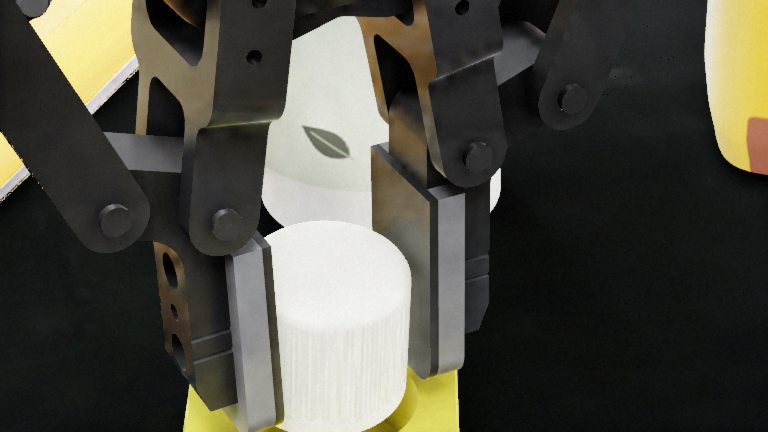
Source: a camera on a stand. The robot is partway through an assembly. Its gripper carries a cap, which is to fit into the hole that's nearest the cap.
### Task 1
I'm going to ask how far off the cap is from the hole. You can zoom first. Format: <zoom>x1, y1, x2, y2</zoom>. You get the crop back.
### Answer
<zoom>150, 102, 480, 432</zoom>
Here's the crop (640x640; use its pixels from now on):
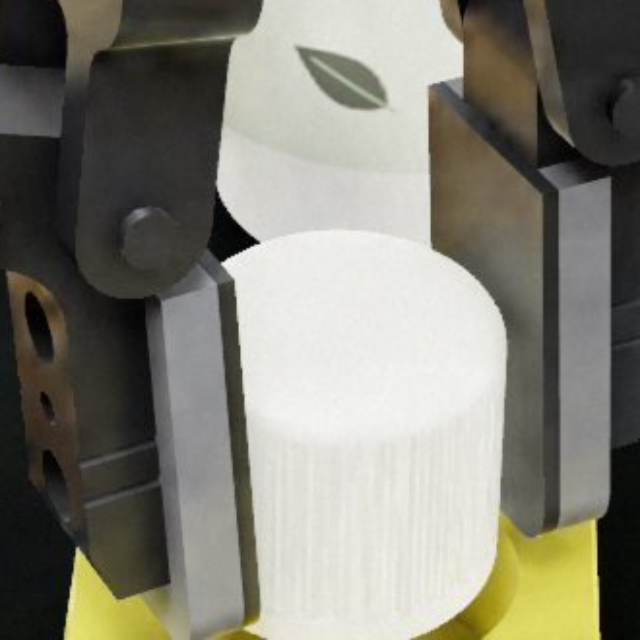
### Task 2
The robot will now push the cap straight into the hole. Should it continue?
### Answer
No. Tilt the cap's back end 2° left and 6° to the far side, pivoting on its leading end. Move the cap 1.0 mm right and 1.8 mm to the near side. Then guide it straight in.
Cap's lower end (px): x=336, y=539
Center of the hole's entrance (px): x=348, y=573
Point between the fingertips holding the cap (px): x=349, y=473
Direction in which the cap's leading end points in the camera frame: [-0.03, 0.78, 0.62]
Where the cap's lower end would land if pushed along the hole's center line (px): x=337, y=561
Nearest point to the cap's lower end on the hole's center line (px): x=347, y=551
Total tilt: 6°
